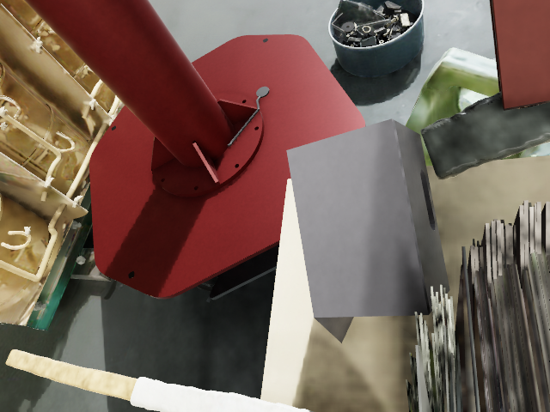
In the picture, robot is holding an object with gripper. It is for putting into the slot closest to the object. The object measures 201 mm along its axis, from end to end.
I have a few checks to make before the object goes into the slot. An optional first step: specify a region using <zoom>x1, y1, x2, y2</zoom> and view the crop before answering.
<zoom>340, 40, 550, 250</zoom>
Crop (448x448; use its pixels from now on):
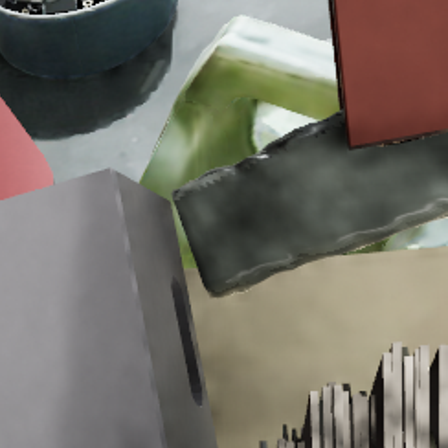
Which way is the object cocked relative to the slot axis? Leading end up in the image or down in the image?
Down
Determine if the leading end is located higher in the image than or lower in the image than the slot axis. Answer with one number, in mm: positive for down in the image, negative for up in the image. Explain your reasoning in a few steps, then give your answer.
Leading end at (188,246), slot at (187,341)
Gap along the axis ≈ 3.2 mm
Pushed straight in, it lands at (170,250)
Its miss has a component of 91.9 px up in the image
Scale that way ≈ 5.49 px/mm
Offset = 91.9 / 5.49 = 16.7 mm
Answer: -16.7
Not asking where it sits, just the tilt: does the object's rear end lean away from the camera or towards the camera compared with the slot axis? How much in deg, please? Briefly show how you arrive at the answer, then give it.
If it were straight, the object would be seen about 80° from end-on
It's seen about 85° from end-on
Its rear end leans 85 - 80 = 5° away from the camera, so its leading end points towards the camera
Answer: Away, 5 degrees
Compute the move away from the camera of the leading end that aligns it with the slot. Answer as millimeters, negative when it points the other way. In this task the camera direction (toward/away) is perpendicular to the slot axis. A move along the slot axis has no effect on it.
-1.8
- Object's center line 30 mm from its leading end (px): (371,173)
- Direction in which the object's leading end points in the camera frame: [-0.82, 0.34, 0.47]
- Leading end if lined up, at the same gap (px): (205,337)
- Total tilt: 10 degrees
